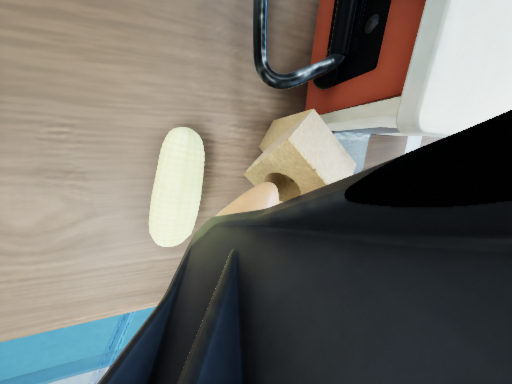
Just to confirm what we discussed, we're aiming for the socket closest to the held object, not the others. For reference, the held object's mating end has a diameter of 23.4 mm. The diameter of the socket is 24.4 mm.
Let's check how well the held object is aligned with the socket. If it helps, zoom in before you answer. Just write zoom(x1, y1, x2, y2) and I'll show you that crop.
zoom(240, 80, 370, 210)
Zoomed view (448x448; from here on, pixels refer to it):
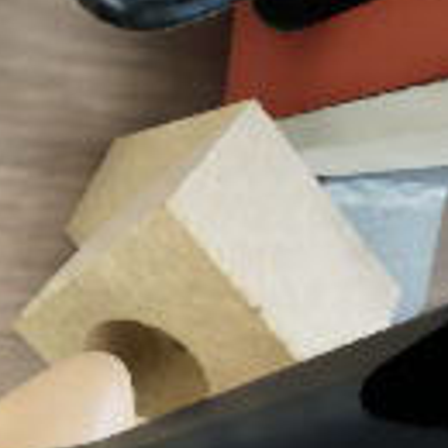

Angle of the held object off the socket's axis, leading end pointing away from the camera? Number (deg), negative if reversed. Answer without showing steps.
-9

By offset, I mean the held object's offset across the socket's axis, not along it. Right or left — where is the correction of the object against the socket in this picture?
Right

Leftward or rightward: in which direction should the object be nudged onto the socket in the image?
Rightward

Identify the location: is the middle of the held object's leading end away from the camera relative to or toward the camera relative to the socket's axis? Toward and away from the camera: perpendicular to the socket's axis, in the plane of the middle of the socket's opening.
toward

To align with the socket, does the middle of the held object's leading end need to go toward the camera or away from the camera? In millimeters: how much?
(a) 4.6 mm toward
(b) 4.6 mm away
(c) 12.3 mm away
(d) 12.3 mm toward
c
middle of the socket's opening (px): (143, 374)
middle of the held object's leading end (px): (111, 359)
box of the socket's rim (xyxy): [84, 318, 210, 422]
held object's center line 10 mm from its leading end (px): (80, 411)
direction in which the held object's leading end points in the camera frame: [0.49, -0.77, 0.41]
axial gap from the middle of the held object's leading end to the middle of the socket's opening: 11.1 mm
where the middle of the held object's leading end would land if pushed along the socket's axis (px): (143, 315)
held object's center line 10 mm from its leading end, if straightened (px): (78, 404)
